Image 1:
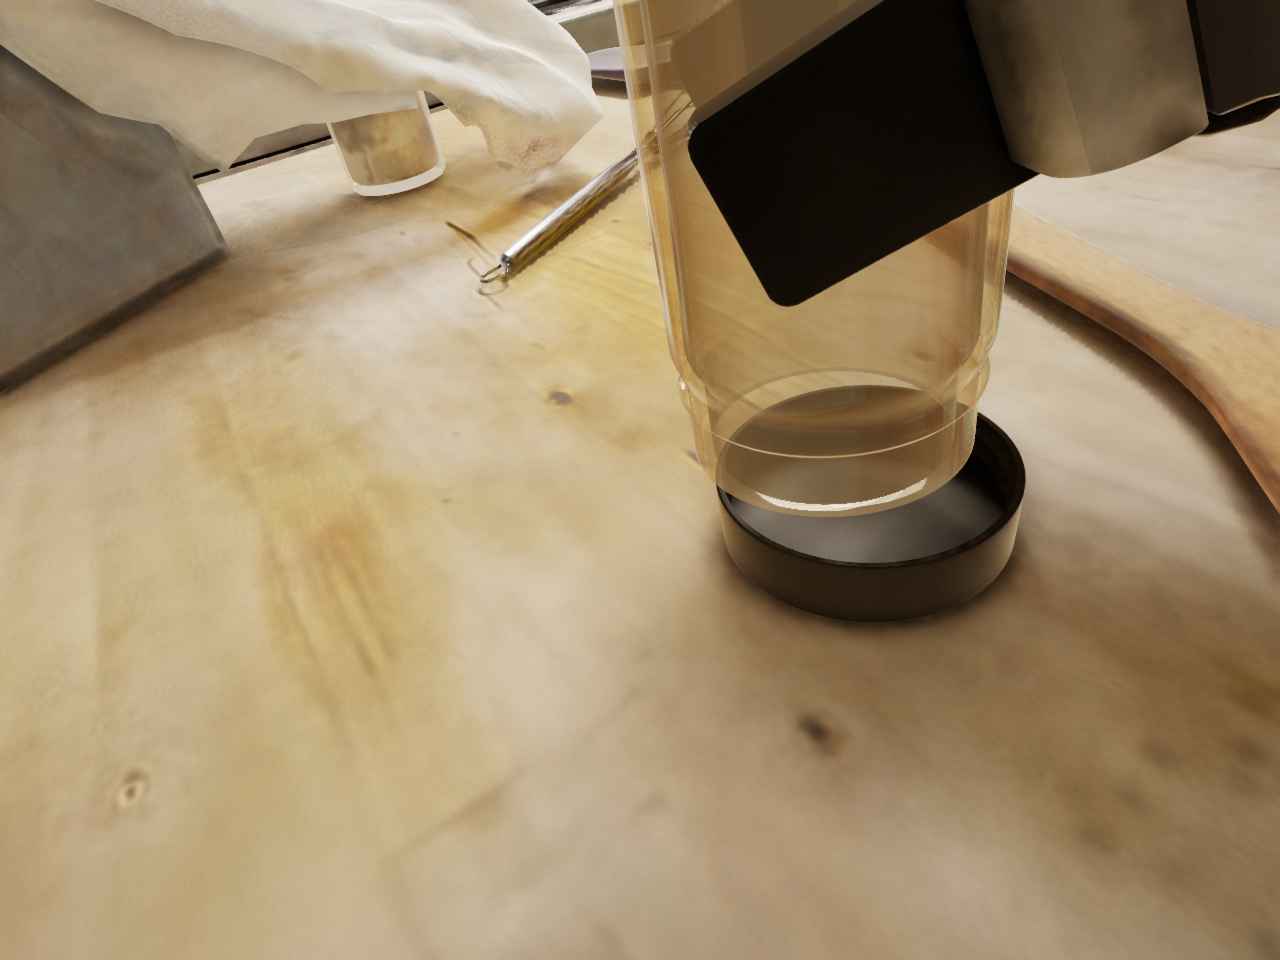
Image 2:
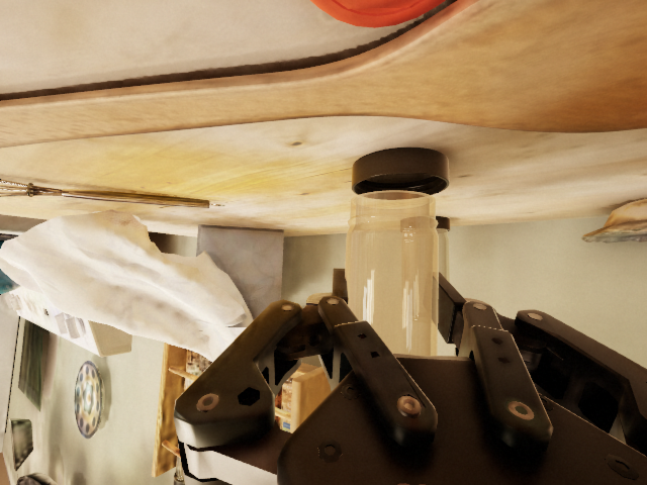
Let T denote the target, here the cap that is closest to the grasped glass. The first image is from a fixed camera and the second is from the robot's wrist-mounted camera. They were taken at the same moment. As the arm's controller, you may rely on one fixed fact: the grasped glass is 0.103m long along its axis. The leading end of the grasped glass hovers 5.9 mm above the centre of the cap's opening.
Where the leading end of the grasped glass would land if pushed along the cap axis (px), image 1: (829, 458)
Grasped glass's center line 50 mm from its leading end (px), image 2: (389, 294)
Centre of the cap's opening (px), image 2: (398, 188)
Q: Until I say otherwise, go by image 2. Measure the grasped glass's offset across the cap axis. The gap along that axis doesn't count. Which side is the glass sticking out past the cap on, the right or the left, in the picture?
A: left
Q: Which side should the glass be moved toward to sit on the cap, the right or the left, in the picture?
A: right
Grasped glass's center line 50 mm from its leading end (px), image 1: (819, 106)
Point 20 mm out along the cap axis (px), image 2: (398, 225)
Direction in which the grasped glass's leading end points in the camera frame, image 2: [0.05, -0.99, 0.09]
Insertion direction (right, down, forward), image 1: [0.17, 0.78, 0.61]
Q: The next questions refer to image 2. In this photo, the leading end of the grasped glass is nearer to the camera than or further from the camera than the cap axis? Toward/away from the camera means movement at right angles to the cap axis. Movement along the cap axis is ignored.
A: Further
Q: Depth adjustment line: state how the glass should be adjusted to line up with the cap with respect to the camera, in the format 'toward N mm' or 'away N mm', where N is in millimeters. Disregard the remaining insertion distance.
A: toward 4.4 mm
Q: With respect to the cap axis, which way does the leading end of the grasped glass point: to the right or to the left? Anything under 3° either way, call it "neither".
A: neither
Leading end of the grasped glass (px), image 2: (391, 201)
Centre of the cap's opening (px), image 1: (862, 463)
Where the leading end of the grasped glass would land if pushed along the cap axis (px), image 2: (391, 191)
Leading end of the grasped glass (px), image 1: (828, 430)
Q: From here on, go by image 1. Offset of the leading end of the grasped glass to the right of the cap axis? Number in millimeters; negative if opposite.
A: -5.4
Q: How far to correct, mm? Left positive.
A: -5.4 mm
